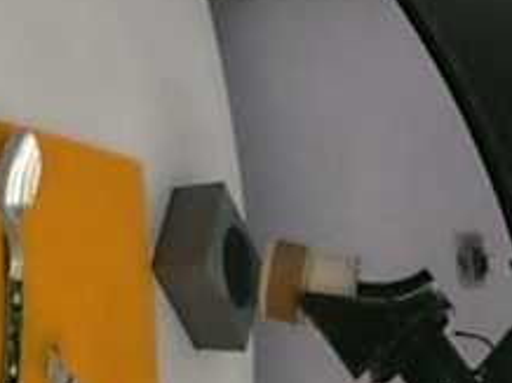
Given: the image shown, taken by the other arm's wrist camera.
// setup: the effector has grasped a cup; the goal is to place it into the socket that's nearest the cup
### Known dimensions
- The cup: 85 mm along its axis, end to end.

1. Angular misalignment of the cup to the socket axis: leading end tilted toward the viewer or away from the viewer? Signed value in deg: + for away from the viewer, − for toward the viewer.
-11.8
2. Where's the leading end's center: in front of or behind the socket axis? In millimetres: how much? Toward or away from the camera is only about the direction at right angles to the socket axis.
Can't tell exactly from this view: probably between 2 mm behind and 27 mm behind. A closer look or another angle would help.
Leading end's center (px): (264,275)
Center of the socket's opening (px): (238,266)
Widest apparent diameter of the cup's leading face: 72 px
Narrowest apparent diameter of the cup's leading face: 9 px
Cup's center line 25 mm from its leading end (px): (291,282)
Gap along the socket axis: 23 mm
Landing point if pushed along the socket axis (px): (241,275)
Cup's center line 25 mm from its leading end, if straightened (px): (290,274)
